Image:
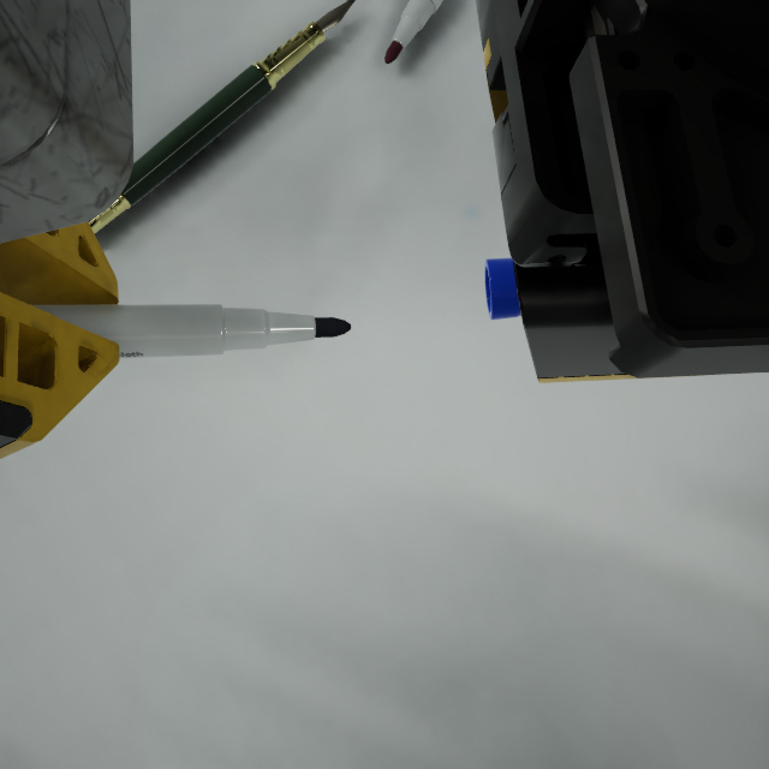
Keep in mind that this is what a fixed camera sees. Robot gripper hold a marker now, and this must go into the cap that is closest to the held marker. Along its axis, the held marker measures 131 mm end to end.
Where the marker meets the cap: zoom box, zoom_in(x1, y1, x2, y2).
zoom_in(250, 180, 600, 530)
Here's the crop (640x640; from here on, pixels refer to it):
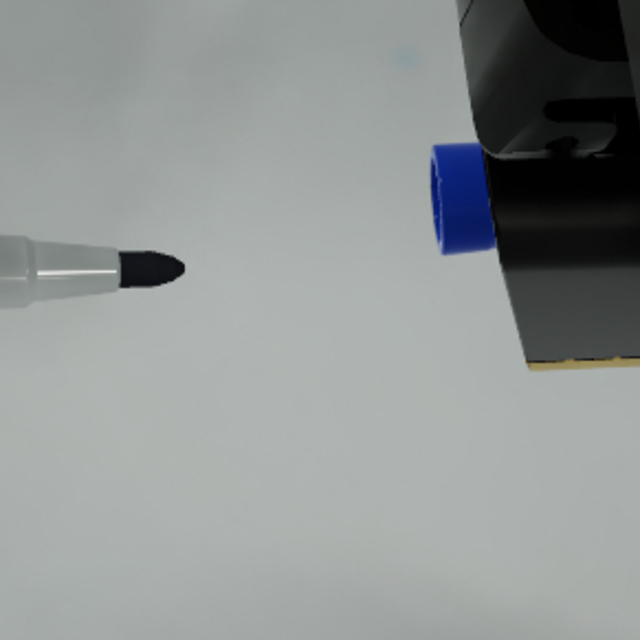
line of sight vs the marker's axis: 79°
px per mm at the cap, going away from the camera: 0.7
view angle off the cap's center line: 85°
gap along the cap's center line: 32.0 mm
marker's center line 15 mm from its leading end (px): [65, 270]
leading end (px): [184, 268]
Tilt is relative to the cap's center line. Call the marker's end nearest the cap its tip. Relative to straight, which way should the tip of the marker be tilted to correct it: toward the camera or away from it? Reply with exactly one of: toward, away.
toward
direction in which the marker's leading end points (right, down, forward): [0.97, -0.04, 0.22]
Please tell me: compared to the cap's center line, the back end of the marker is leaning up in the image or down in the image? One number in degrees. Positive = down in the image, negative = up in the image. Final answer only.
-4
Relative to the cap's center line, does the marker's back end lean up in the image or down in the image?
up
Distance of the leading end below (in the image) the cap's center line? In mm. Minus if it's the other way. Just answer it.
5.4
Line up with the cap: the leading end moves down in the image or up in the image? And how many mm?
5.4 mm up
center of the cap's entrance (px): [435, 200]
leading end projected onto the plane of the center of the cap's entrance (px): [439, 244]
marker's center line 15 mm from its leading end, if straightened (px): [66, 279]
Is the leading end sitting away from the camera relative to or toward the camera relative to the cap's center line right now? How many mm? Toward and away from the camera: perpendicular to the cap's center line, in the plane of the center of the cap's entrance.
Can't tell exactly from this view: somewhere between 3.0 mm toward and 11.0 mm away. A closer look or another angle would help.
